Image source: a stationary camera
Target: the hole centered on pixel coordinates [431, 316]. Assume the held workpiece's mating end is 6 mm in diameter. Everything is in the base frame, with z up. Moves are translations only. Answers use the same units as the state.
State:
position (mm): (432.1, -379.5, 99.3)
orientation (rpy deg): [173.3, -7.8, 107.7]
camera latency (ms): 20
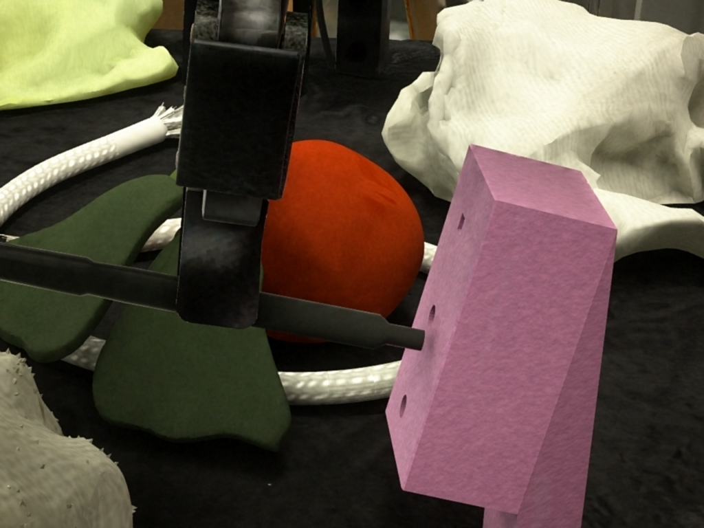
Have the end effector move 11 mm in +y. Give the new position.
(432.1, -368.5, 99.3)
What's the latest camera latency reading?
20 ms
